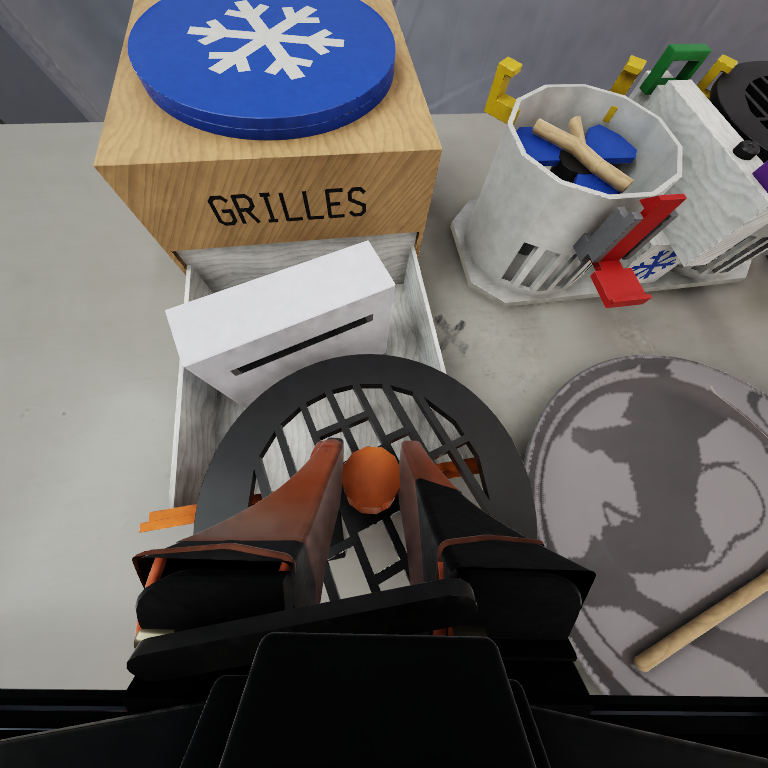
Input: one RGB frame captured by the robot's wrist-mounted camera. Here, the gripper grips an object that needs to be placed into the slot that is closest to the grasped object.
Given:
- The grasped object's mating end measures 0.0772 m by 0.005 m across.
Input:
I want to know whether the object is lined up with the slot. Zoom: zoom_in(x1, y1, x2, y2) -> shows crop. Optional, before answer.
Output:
zoom_in(100, 240, 520, 660)
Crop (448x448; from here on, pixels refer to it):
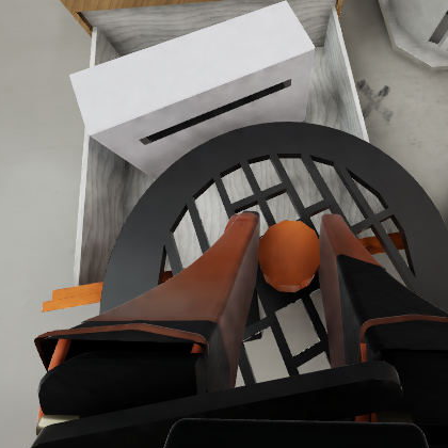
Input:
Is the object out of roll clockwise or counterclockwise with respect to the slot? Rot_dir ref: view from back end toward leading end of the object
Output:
clockwise
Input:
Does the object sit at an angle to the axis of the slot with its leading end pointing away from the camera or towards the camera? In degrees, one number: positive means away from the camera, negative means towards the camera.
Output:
10
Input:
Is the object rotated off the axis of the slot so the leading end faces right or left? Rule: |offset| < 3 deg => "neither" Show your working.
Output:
Leading end at [230, 133]
50 mm back along its center line: [266, 213]
If it were straight, that would be at [269, 217]
The difference has a component of 1.0 px left
At about 2.12 px/mm, that's 1.0 / 2.12 = 0.5 mm
Its back end leans asin(0.5 / 50) = 1° that way, so its leading end points right
Answer: neither
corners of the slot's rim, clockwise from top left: [146, 137], [285, 81], [285, 87], [151, 142]
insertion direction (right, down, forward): [-0.45, -0.85, 0.28]
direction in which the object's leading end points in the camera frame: [-0.44, -0.78, 0.45]
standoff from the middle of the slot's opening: 14.5 mm
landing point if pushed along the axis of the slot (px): [220, 111]
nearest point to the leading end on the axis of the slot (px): [230, 132]
